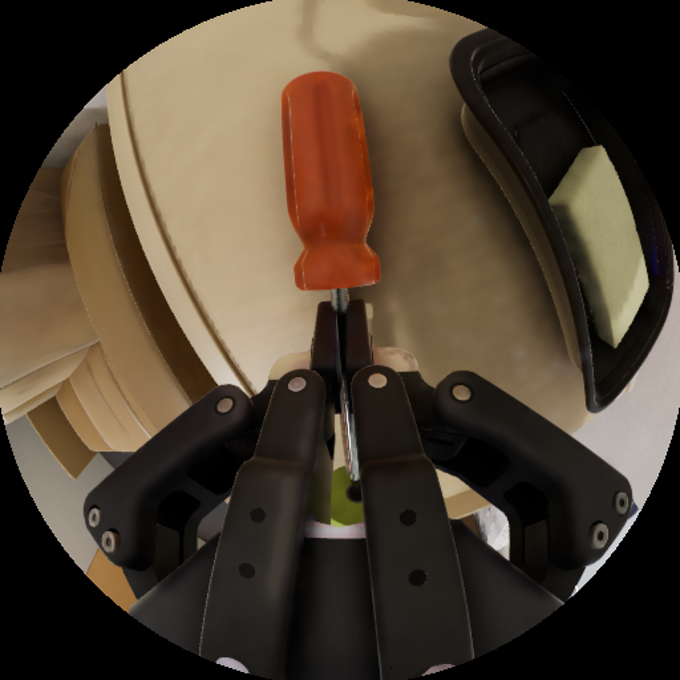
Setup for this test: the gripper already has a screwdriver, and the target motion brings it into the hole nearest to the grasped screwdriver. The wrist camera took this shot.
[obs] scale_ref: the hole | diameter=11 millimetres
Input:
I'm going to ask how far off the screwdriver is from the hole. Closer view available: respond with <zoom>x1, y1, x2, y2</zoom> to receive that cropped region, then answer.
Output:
<zoom>280, 400, 420, 540</zoom>
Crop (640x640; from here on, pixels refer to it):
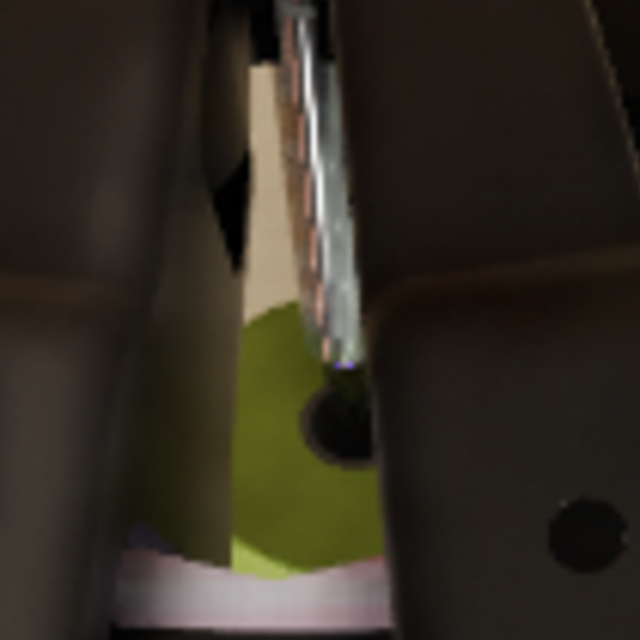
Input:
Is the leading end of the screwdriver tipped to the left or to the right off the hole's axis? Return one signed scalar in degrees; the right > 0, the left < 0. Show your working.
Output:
Leading end at (353, 400)
30 mm back along its center line: (338, 227)
If it were straight, that would be at (346, 257)
The difference has a component of 6.5 px to the left
At about 10.07 px/mm, that's 6.5 / 10.07 = 0.6 mm
Its tail end leans asin(0.6 / 30) = 1° that way, so its leading end points to the right
Answer: 1
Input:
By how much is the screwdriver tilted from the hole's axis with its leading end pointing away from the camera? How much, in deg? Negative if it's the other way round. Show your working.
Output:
Leading end at (353, 400)
30 mm back along its center line: (338, 227)
If it were straight, that would be at (346, 257)
The difference has a component of 32.6 px further from the camera
At about 7.61 px/mm, that's 32.6 / 7.61 = 4.3 mm
Its tail end leans asin(4.3 / 30) = 8° that way, so its leading end points nearer to the camera
Answer: -8
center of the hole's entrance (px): (357, 421)
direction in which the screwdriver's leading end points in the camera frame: [0.10, 0.95, 0.29]
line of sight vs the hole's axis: 28°
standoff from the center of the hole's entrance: 1.7 mm
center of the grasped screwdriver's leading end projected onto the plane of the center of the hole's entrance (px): (354, 407)
